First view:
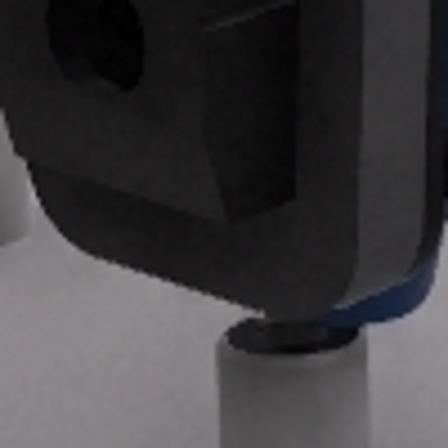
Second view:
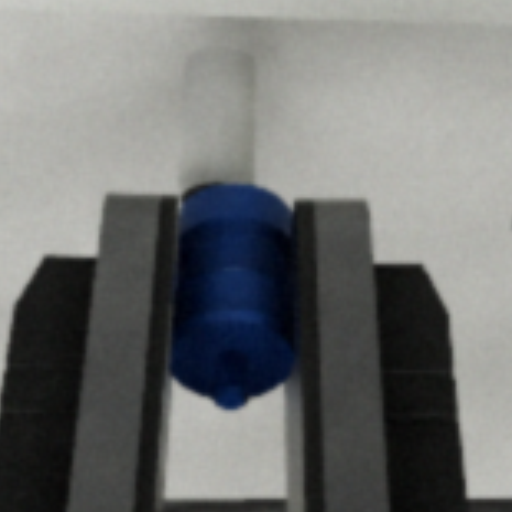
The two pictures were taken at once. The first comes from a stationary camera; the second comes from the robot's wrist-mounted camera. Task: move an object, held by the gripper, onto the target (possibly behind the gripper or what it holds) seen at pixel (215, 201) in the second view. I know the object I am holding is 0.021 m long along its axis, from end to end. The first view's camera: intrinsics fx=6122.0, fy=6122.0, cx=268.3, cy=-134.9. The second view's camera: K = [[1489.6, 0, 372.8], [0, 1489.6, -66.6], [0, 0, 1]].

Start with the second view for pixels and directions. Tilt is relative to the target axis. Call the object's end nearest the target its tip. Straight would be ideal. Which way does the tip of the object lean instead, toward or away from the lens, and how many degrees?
Away from the lens, 15°

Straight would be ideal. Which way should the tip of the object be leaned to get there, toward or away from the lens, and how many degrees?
Toward the lens, 15°

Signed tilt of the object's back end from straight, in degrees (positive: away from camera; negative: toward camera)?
-15°

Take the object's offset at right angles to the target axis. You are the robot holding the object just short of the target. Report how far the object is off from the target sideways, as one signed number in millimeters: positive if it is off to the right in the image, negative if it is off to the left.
+2.0 mm

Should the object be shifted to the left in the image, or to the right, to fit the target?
It should be shifted to the left.

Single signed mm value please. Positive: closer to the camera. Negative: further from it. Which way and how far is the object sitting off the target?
3.4

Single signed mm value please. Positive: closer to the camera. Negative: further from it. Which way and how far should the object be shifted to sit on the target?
-3.4
